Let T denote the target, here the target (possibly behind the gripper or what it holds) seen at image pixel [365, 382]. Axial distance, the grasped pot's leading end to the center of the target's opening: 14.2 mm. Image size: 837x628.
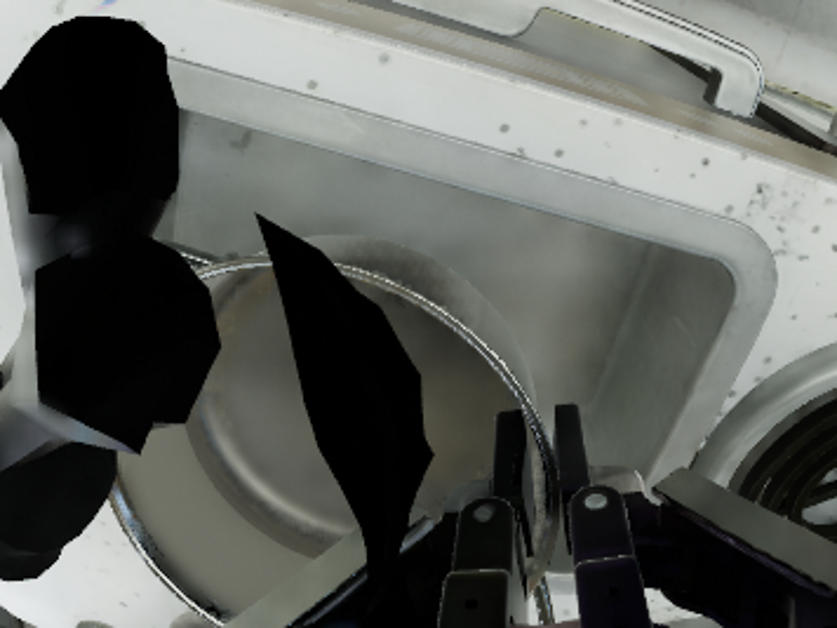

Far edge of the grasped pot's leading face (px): (323, 520)
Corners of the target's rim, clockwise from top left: (94, 82), (750, 268), (588, 580), (83, 445)

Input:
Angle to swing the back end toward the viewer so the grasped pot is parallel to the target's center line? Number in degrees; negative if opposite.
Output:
-10.0

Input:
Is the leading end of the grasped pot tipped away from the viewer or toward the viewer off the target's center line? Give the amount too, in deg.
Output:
Away, 10.0°

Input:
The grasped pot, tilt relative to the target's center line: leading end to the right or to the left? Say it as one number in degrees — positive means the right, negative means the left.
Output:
6.0

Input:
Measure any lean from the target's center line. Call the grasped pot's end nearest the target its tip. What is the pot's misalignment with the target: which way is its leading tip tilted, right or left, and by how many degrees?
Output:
Right, 6.0 degrees
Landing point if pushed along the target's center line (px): (365, 379)
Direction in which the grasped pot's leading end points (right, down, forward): [0.03, -0.13, 0.99]
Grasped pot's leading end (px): (358, 402)
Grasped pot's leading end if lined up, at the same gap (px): (358, 406)
